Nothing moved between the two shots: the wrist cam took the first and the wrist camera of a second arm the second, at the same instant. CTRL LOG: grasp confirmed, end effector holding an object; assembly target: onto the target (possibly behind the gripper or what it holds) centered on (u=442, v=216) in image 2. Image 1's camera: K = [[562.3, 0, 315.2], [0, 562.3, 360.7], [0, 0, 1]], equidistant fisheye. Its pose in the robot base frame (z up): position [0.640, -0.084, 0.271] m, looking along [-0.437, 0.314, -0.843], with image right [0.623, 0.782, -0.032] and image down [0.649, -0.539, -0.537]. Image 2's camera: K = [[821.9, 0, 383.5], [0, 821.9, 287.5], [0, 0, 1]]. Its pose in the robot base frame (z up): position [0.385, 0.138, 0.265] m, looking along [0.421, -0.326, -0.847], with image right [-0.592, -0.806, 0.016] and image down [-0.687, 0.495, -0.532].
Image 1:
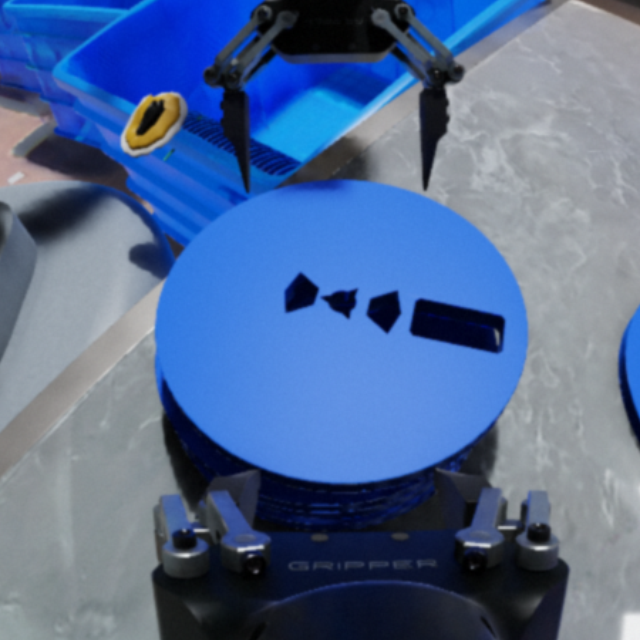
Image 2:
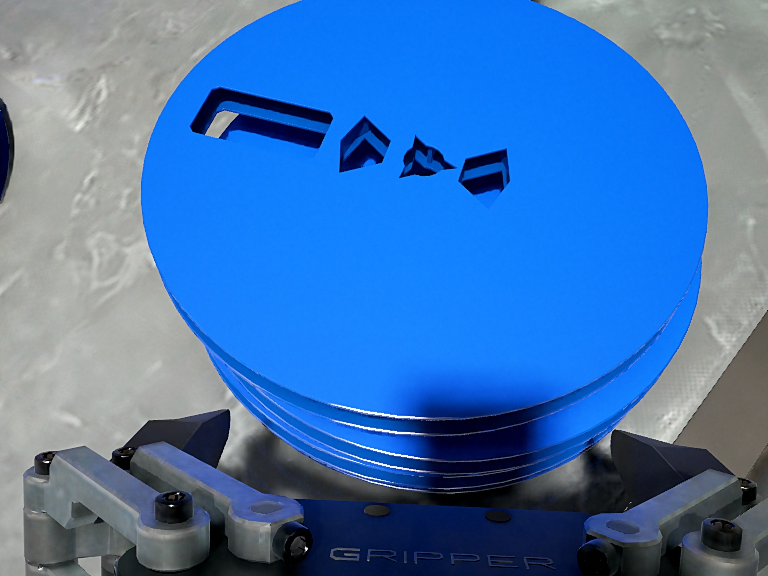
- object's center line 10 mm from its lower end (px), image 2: (423, 163)
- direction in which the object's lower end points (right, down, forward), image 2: [-0.01, 0.54, 0.84]
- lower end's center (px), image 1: (341, 316)
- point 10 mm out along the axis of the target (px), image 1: (325, 325)
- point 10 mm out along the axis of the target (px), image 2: (444, 198)
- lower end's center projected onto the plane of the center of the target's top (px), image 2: (419, 215)
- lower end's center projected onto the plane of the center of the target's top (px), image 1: (341, 336)
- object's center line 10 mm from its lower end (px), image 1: (342, 303)
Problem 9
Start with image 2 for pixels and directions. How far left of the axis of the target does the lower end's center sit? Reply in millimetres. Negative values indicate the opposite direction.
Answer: 8
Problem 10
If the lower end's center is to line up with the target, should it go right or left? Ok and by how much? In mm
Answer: 8 mm right
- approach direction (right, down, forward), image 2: [-0.02, 0.53, 0.85]
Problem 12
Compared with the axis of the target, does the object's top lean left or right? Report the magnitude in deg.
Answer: 0.4° left
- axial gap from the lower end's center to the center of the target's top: 17 mm
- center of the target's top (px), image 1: (325, 336)
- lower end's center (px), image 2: (422, 183)
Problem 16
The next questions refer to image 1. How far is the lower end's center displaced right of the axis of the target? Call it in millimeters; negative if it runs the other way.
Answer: 8
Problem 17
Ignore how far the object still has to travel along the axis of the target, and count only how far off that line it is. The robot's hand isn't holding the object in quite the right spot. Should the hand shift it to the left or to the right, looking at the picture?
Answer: It should shift it to the left.
